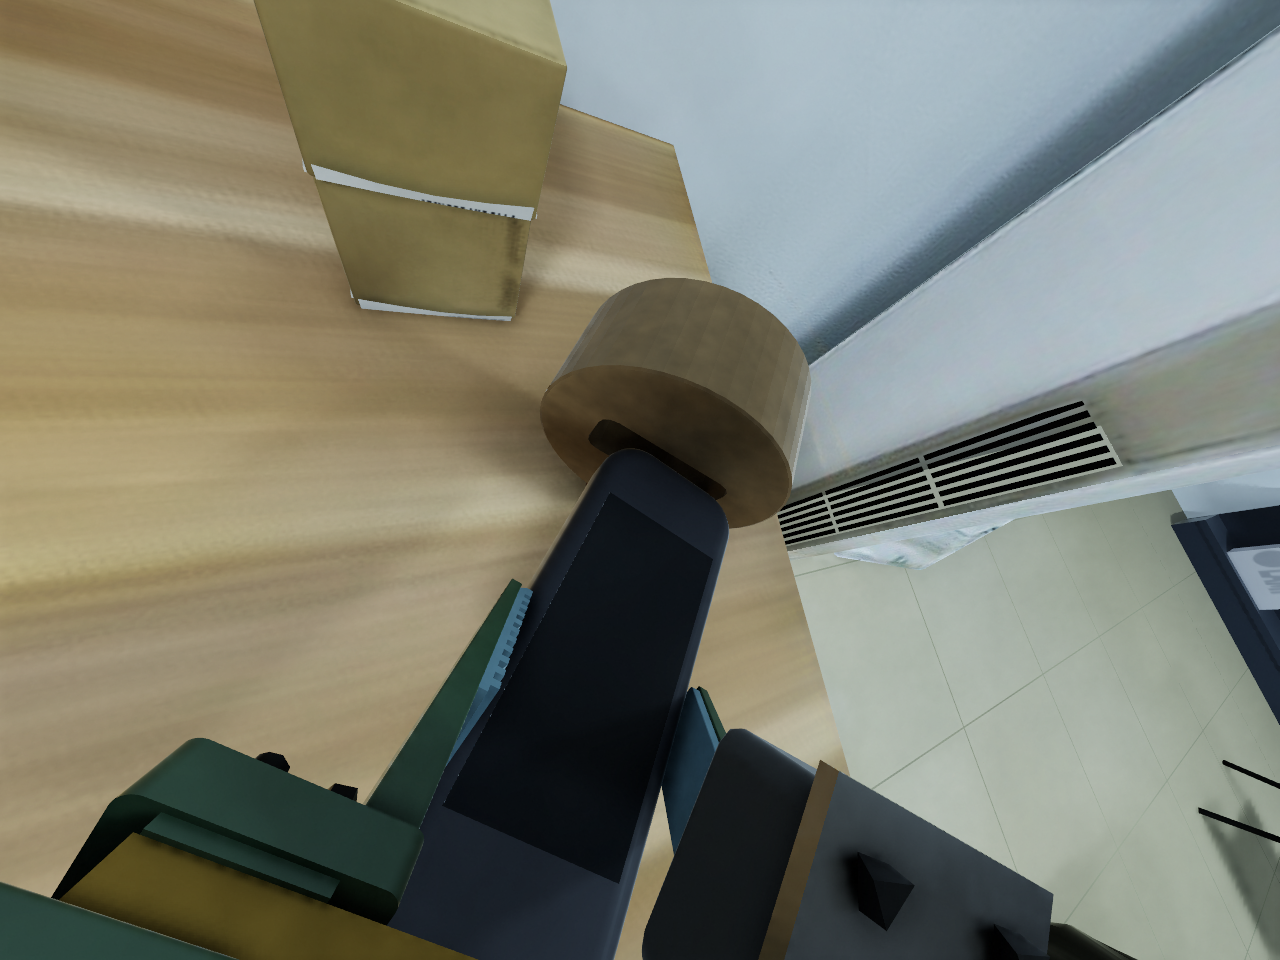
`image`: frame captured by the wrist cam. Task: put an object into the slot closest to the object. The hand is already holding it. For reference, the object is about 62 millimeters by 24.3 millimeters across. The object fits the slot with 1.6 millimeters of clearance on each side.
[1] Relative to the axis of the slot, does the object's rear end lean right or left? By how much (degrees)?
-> left, 2°
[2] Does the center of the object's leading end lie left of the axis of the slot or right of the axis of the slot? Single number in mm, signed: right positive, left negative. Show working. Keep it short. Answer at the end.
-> Leading end at x=670, y=482, slot at x=657, y=466
Gap along the axis ≈ 4.3 mm
Pushed straight in, it lands at x=673, y=474
Its miss has a component of 18.5 px right
Scale that way ≈ 2.23 px/mm
Offset = 18.5 / 2.23 = 8.3 mm
So: 8.3
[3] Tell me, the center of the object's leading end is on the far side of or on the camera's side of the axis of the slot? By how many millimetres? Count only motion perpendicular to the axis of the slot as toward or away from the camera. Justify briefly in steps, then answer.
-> Leading end at x=670, y=482, slot at x=657, y=466
Gap along the axis ≈ 4.3 mm
Pushed straight in, it lands at x=673, y=474
Its miss has a component of 2.0 px away from the camera
Scale that way ≈ 1.12 px/mm
Offset = 2.0 / 1.12 = 1.8 mm
So: far side, 1.8 mm
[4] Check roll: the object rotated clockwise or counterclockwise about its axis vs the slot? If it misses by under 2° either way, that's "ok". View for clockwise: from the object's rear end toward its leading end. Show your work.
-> Across its leading end, its midline runs from x=630, y=455 to x=708, y=508
Matched to the slot, that would run from x=630, y=455 to x=708, y=508
So it's rolled about 0°
So: ok
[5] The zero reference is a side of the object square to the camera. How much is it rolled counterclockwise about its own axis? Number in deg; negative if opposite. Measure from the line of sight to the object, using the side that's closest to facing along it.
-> -18
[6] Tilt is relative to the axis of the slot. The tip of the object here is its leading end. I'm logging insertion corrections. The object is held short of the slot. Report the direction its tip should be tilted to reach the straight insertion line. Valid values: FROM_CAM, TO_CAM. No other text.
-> TO_CAM
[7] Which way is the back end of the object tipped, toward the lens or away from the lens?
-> Toward the lens
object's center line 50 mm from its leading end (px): x=629, y=580
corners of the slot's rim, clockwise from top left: x=604, y=414, x=733, y=492, x=699, y=508, x=584, y=441
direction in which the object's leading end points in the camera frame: [0.35, -0.72, 0.60]
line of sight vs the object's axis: 52°
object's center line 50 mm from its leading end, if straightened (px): x=630, y=588
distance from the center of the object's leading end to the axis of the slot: 8.5 mm
